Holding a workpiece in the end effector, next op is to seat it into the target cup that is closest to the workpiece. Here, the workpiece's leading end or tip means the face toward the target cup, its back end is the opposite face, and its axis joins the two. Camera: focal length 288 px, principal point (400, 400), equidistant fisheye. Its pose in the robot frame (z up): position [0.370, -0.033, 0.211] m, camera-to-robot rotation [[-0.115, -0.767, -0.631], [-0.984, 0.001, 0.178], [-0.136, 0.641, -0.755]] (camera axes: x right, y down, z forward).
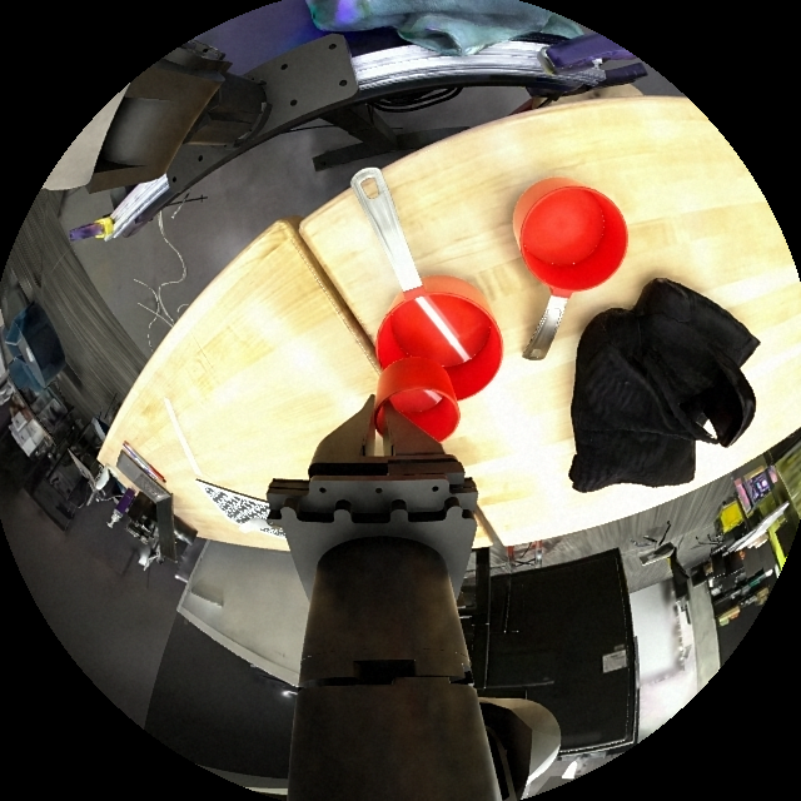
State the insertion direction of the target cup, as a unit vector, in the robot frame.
[0.00, 0.00, -1.00]
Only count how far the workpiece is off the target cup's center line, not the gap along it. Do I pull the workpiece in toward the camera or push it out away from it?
Pull it in toward the camera, 22.7 mm.
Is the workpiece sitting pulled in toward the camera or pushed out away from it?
Pushed out away from the camera, 22.7 mm.
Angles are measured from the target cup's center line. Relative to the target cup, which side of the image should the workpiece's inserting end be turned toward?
Right
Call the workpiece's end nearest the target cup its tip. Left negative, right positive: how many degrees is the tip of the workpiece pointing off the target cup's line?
-9.5°
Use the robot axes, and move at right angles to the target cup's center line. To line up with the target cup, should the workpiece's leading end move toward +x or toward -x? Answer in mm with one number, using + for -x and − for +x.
-20.1
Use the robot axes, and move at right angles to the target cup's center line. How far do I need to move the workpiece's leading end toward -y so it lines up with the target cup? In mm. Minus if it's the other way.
18.3
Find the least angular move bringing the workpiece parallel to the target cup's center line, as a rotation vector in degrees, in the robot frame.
[-9, 2, 0]
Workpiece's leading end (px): (413, 386)
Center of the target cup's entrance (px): (439, 354)
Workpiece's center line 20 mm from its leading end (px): (415, 405)
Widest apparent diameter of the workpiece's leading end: 71 px
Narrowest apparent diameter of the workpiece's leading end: 56 px
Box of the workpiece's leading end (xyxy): [378, 356, 448, 411]
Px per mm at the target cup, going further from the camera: 1.3
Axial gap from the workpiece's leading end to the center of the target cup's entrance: 9.1 mm
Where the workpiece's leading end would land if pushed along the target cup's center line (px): (414, 378)
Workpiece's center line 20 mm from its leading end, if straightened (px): (410, 404)
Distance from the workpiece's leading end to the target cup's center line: 27.2 mm
